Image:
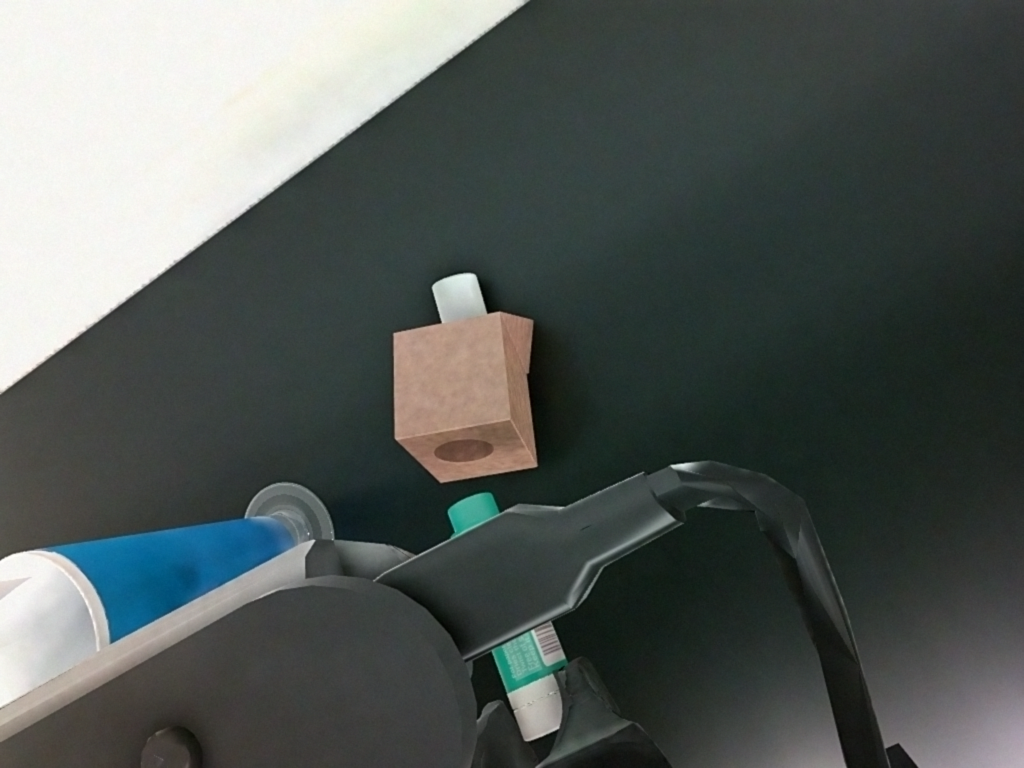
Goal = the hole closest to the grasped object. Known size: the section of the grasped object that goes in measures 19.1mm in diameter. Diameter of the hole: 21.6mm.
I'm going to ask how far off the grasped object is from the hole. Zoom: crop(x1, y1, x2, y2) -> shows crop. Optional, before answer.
crop(250, 288, 730, 768)
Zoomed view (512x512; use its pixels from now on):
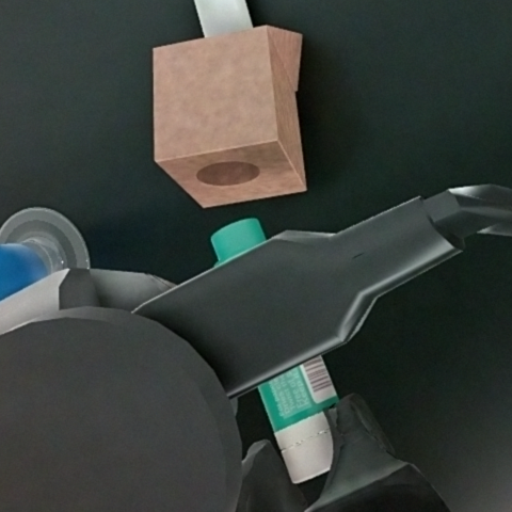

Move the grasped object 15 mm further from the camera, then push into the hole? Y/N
No. Swing the grasped object's back end 17 degrees to the left, pivoting on its leading end. Then make that move, and push it straight in.
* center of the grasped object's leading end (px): (234, 229)
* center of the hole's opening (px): (228, 174)
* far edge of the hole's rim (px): (229, 185)
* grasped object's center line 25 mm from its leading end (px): (265, 309)
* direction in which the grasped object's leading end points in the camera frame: [-0.38, -0.83, 0.40]
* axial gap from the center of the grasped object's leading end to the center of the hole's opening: 24 mm
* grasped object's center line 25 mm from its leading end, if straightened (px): (240, 315)
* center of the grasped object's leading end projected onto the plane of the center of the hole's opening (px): (229, 156)
